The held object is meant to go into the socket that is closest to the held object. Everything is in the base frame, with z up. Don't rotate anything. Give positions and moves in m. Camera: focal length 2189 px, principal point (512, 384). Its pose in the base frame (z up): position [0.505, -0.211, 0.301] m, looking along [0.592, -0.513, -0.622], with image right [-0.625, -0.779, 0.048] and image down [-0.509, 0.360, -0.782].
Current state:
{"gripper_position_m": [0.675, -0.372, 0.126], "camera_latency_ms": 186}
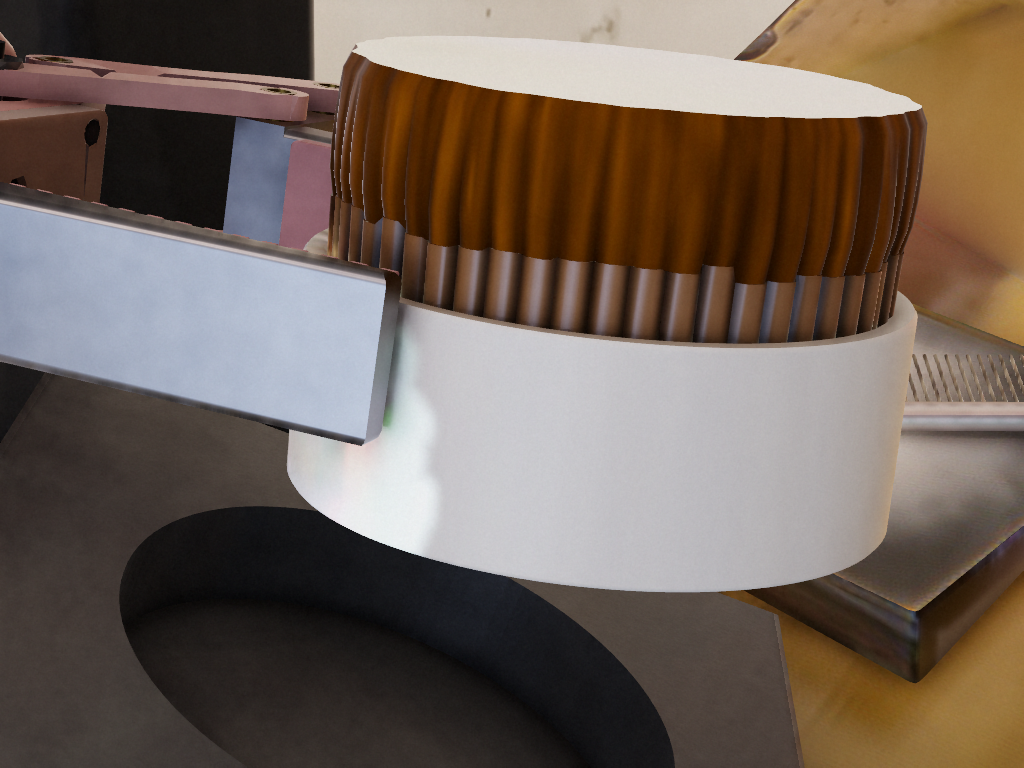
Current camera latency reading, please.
186 ms
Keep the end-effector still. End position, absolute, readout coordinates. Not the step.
[0.675, -0.372, 0.126]
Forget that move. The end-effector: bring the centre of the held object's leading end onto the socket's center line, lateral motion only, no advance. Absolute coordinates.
[0.688, -0.367, 0.128]
